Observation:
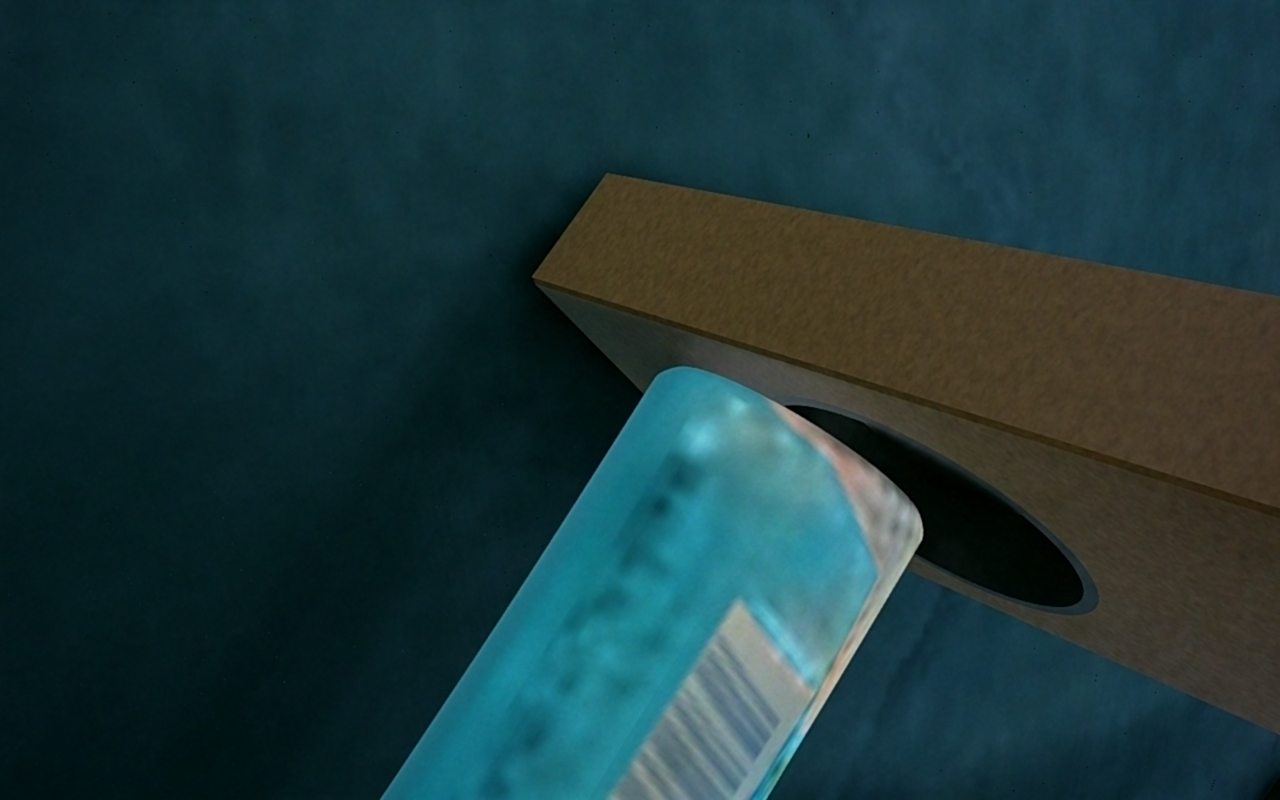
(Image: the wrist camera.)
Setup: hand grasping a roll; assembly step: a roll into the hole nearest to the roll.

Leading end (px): [795, 446]
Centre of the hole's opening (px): [917, 508]
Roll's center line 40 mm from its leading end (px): [647, 680]
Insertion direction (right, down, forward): [0.55, -0.81, 0.21]
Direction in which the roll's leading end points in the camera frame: [0.54, -0.83, 0.14]

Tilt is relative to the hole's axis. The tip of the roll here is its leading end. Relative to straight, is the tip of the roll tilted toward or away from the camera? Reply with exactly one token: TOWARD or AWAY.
TOWARD

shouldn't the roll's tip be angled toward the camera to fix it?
no

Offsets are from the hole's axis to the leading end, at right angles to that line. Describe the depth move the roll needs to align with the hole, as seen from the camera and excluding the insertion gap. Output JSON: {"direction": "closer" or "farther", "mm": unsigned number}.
{"direction": "farther", "mm": 1.9}

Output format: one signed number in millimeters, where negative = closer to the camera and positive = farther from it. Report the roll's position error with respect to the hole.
-1.9
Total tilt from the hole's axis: 4 degrees
